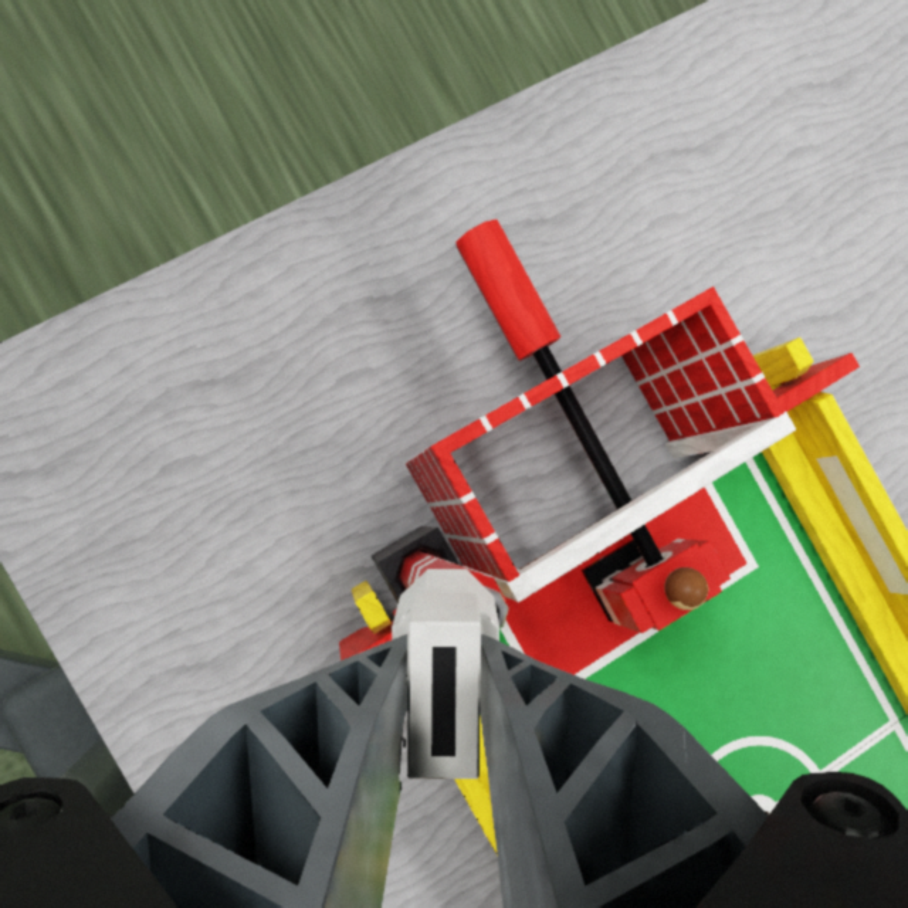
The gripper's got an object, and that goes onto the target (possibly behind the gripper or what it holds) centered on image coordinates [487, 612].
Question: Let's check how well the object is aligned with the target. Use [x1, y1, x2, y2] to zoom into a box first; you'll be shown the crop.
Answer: [390, 530, 600, 740]
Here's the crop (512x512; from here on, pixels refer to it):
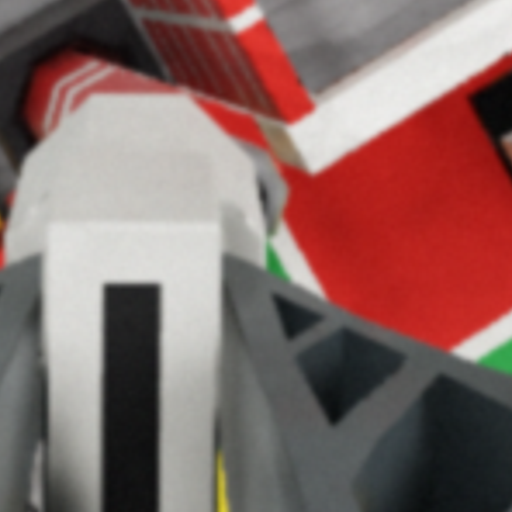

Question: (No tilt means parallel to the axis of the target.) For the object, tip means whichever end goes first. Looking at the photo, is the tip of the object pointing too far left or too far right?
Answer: It's pointing too far right.

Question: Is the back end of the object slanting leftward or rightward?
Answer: It slants leftward.

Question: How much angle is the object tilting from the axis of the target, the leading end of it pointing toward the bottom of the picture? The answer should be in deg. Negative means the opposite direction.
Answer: -9

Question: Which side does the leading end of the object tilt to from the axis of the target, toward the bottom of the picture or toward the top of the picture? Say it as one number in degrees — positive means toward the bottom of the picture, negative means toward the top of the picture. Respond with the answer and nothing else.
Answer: -9
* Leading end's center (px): (138, 204)
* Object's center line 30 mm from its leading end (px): (132, 360)
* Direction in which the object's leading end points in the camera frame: [0.00, -0.08, 1.00]

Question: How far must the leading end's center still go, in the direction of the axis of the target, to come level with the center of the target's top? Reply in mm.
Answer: Hard to tell from nearly end-on: about 0 to 8 mm. A side view would settle it.
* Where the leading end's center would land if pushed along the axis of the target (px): (134, 201)
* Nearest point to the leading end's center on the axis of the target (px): (243, 203)
